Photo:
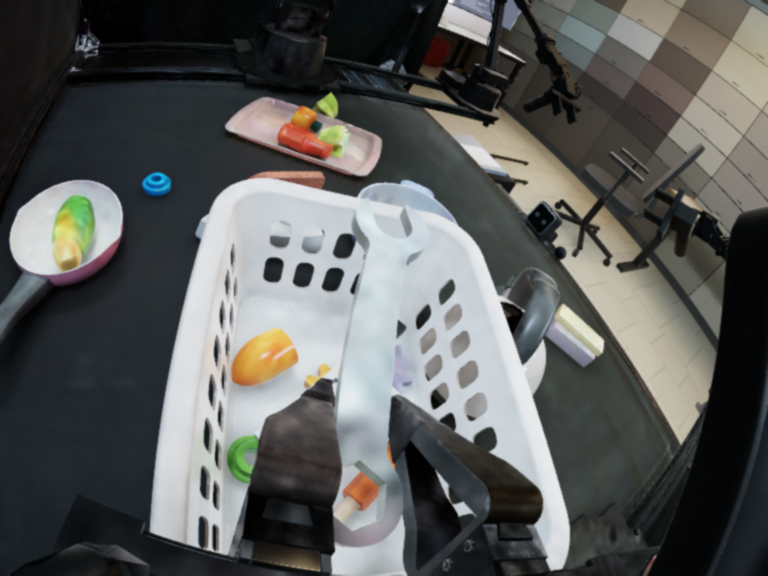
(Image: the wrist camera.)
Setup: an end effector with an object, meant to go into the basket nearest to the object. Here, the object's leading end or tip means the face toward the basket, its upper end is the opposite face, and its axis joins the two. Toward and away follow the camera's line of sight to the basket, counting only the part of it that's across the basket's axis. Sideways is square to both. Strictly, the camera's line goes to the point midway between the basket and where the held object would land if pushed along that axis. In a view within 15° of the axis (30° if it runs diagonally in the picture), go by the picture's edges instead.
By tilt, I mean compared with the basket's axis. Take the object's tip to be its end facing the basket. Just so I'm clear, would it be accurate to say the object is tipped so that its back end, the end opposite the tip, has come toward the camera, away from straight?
Yes
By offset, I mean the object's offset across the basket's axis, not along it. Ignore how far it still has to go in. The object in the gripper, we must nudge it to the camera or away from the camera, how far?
Away from the camera, 7 mm.
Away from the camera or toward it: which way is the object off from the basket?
toward
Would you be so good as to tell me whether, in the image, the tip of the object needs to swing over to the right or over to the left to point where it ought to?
It needs to swing 2° over to the right.
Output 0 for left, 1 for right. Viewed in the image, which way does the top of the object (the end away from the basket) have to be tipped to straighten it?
0
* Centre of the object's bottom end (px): (377, 337)
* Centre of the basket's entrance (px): (374, 358)
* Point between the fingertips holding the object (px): (360, 391)
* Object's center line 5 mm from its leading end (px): (380, 332)
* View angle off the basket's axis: 37 degrees
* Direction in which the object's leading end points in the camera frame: [-0.35, 0.58, 0.73]
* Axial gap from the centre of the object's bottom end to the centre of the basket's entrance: 24 mm
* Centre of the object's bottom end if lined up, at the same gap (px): (391, 333)
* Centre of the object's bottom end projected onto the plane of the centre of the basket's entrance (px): (361, 362)
